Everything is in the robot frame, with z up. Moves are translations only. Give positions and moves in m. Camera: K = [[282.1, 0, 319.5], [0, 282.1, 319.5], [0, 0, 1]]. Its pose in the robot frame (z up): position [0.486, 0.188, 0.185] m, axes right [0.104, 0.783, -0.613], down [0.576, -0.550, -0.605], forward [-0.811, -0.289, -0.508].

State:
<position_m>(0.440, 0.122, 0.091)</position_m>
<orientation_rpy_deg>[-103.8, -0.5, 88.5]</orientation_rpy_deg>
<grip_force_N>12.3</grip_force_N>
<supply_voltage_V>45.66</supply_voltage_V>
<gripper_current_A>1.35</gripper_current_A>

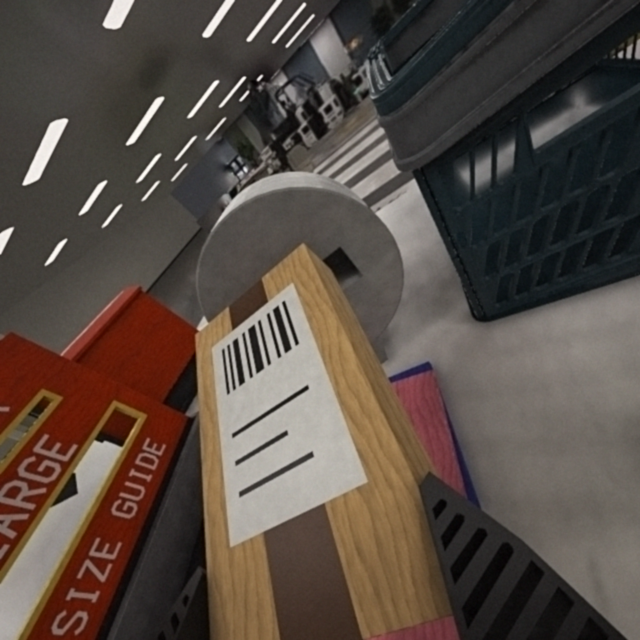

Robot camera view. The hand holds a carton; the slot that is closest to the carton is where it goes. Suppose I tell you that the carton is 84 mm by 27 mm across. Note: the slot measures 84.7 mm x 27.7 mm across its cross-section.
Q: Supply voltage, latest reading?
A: 45.66 V
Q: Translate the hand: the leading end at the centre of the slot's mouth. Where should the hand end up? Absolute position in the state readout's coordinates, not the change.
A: (0.407, 0.131, 0.061)
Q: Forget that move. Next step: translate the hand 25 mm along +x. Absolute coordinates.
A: (0.465, 0.122, 0.091)
